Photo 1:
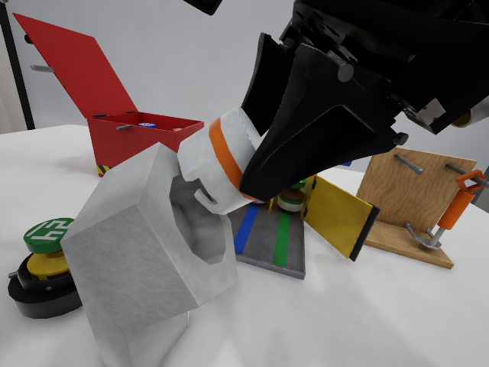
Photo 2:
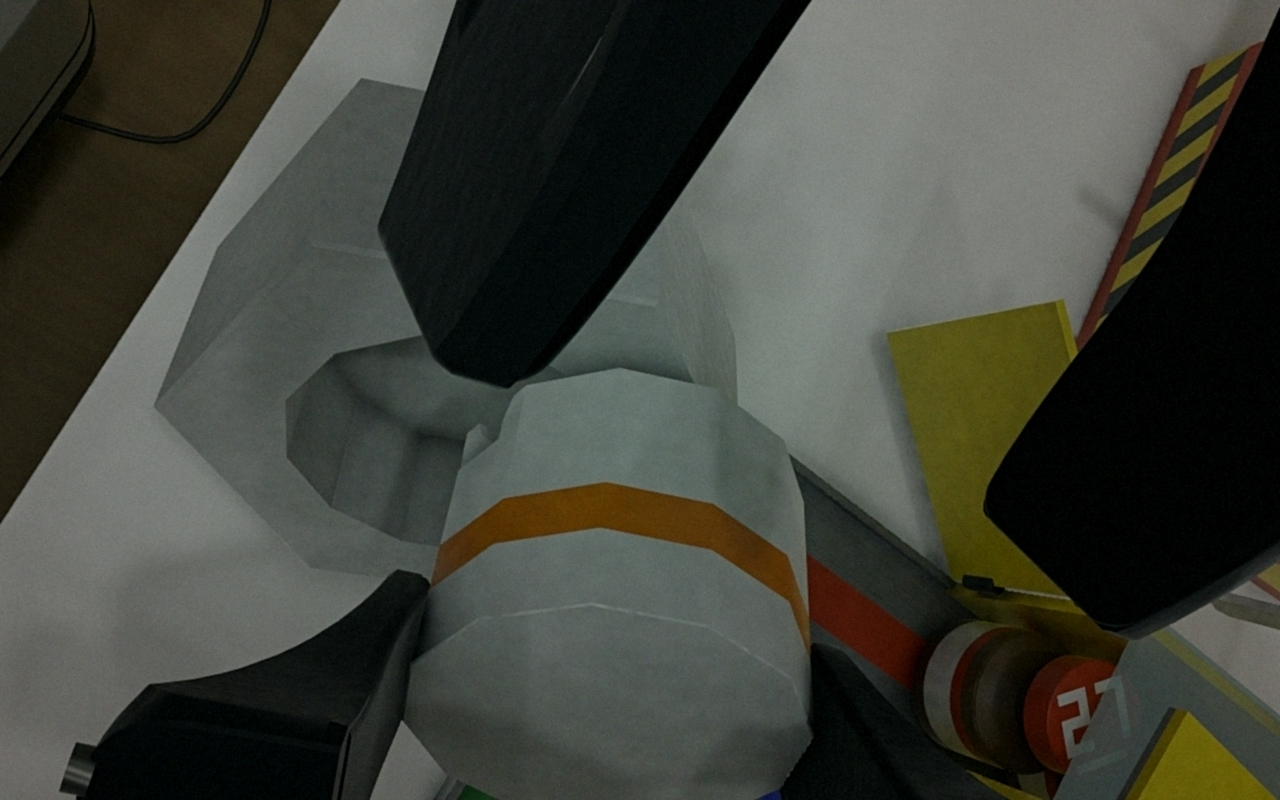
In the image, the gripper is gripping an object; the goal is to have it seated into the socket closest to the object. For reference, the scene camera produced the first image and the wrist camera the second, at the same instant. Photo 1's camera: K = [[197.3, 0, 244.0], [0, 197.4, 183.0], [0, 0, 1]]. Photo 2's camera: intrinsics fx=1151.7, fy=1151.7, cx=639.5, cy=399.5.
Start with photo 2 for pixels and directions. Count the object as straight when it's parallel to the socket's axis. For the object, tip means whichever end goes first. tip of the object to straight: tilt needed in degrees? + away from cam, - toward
-5°

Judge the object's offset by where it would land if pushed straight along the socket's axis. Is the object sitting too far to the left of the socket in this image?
No

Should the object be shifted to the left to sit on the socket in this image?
Yes

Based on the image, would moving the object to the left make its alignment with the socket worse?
No

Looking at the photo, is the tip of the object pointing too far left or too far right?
It's pointing too far right.
